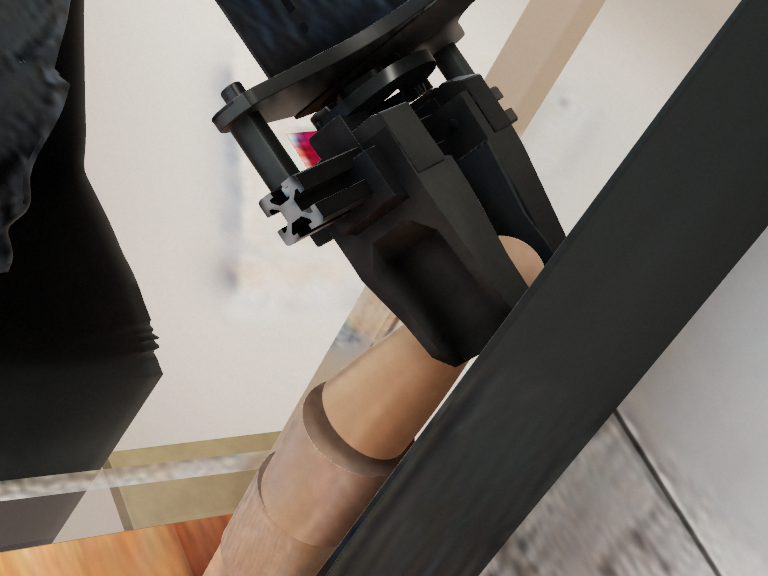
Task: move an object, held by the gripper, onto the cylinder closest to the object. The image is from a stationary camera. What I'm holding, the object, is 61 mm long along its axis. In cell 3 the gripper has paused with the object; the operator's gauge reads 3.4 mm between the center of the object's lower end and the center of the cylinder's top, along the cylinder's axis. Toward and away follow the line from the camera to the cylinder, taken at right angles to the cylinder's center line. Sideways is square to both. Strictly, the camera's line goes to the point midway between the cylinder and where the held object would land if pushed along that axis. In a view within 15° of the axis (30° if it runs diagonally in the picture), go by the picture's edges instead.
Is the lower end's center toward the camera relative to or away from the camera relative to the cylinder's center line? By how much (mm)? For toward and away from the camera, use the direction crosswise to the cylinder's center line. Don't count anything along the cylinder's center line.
0.2 mm away

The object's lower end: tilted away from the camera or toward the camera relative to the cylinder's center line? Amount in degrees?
7.1° toward

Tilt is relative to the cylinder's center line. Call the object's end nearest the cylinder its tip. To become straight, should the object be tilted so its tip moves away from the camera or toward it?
It should be tilted so its tip moves away from the camera.

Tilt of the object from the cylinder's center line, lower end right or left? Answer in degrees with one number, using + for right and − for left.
-10.9

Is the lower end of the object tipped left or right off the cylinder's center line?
Left
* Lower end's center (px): (364, 416)
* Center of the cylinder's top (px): (359, 426)
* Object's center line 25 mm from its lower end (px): (427, 353)
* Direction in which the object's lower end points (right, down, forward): [-0.58, 0.61, 0.54]
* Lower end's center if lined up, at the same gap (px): (364, 417)
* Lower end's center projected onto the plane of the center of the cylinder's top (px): (359, 425)
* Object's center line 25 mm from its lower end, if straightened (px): (406, 348)
